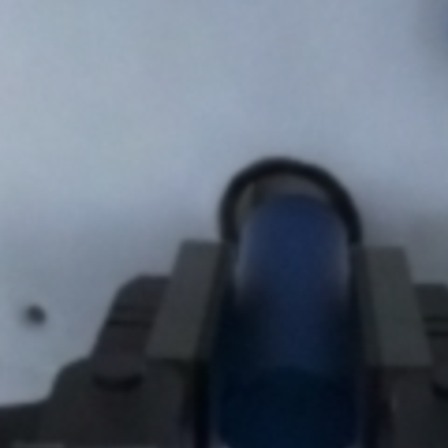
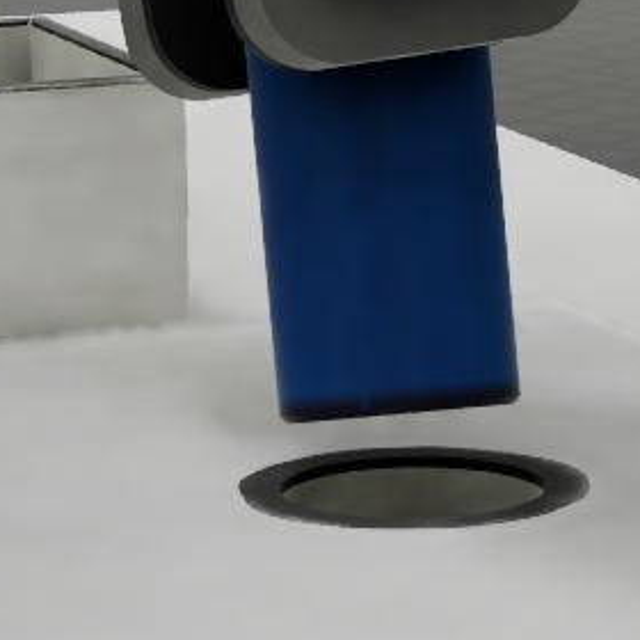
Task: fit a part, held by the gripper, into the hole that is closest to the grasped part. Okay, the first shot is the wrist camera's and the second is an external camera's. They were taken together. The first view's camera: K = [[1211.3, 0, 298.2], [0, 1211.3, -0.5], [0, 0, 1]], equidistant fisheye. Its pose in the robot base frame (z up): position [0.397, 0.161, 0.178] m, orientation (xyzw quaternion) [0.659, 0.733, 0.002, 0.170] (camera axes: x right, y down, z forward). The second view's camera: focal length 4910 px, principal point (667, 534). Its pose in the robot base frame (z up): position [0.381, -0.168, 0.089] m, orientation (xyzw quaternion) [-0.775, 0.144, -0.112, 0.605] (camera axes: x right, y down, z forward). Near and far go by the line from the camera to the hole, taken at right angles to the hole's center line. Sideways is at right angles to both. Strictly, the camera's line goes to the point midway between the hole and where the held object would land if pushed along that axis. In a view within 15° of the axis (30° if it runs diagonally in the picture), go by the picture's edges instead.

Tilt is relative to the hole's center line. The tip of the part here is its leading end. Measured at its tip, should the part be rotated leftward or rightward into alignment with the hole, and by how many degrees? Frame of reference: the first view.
Rightward, 12°

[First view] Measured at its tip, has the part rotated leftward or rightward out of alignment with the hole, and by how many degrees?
Leftward, 12°
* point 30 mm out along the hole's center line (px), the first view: (229, 318)
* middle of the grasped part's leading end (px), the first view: (294, 240)
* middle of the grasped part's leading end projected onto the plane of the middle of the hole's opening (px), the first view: (301, 228)

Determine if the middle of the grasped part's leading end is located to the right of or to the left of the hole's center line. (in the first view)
right
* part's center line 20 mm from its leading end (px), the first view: (291, 304)
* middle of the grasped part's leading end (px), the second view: (400, 414)
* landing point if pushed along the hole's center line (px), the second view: (401, 480)
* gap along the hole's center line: 4 mm
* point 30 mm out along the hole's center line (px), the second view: (407, 21)
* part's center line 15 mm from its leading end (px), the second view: (379, 181)
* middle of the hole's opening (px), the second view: (413, 486)
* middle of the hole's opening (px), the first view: (288, 227)

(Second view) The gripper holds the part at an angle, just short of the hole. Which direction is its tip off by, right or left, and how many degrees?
Right, 4 degrees

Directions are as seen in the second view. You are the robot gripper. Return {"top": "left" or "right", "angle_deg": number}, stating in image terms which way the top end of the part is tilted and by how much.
{"top": "left", "angle_deg": 4}
